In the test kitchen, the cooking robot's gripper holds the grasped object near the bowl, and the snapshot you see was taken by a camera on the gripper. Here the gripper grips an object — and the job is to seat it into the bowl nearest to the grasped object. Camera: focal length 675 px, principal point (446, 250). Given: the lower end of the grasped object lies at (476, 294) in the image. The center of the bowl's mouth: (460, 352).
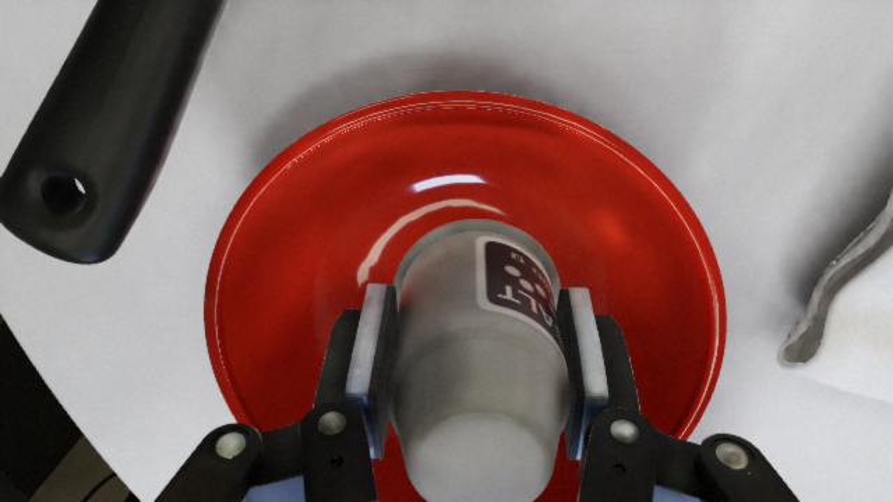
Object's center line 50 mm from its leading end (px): (478, 400)
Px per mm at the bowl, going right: 3.2
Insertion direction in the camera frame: [0.04, -0.40, 0.91]
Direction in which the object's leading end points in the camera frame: [0.03, -0.40, 0.92]
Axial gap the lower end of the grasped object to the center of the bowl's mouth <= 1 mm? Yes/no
No
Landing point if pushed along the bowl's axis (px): (476, 277)
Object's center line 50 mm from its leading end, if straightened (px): (475, 401)
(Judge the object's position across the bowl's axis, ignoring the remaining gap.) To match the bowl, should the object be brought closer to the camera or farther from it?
Farther
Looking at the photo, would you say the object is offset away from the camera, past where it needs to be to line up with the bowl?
No
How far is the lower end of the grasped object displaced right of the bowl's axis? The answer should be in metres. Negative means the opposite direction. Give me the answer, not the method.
0.004
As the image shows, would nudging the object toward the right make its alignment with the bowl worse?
Yes
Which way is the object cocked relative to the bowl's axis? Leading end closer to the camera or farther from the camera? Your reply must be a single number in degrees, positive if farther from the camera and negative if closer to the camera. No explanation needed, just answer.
0
